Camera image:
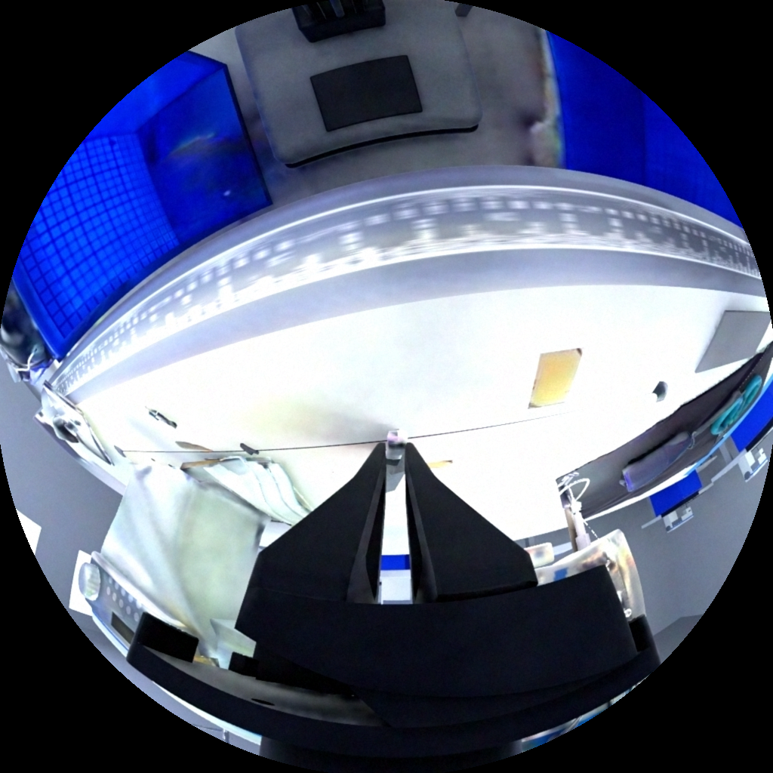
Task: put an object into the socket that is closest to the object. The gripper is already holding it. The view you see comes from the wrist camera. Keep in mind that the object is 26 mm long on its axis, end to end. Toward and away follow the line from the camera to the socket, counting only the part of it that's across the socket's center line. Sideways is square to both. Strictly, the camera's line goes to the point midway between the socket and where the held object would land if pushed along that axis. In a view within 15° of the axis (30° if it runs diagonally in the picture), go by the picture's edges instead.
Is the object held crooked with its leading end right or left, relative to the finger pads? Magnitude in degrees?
4 deg left

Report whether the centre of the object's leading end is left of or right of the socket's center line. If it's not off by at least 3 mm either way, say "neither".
neither

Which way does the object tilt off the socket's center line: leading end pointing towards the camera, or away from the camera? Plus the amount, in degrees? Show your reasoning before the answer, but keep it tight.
If it were straight, the object would be seen about 31° from end-on
It's seen about 16° from end-on
Its tail end leans 31 - 16 = 15° towards the camera, so its leading end points away from the camera
=> 15 deg away

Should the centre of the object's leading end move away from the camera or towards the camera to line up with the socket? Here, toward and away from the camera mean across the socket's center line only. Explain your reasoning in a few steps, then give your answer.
Leading end at (393, 454), socket at (393, 460)
Gap along the axis ≈ 0.8 mm
Pushed straight in, it lands at (393, 455)
Its miss has a component of 4.6 px away from the camera
Scale that way ≈ 1.84 px/mm
Offset = 4.6 / 1.84 = 2.5 mm
=> towards

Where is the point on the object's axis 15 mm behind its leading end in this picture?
(395, 444)

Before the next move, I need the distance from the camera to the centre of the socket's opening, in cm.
12.6 cm

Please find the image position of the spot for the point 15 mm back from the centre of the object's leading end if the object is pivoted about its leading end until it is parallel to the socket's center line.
(400, 437)
